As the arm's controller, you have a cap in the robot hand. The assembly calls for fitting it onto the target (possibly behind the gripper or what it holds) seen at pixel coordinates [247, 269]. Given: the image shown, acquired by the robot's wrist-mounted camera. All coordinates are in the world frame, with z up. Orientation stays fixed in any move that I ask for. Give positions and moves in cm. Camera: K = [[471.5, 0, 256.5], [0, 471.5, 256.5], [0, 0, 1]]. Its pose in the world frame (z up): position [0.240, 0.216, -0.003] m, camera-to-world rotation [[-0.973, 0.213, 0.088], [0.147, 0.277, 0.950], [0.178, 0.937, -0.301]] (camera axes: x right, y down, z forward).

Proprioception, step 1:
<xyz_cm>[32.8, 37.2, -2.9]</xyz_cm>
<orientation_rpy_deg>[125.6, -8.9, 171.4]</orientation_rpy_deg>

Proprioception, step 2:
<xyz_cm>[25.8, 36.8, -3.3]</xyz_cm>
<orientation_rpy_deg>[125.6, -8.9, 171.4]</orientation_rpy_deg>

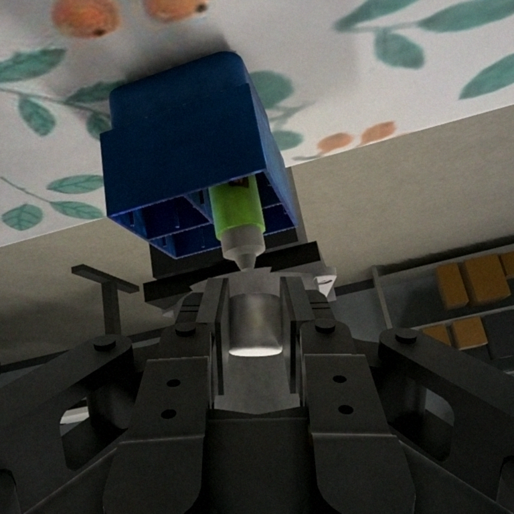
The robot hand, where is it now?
[25.8, 36.8, -3.3]

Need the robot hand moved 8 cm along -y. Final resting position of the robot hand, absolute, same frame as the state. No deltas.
[25.8, 28.8, -3.3]
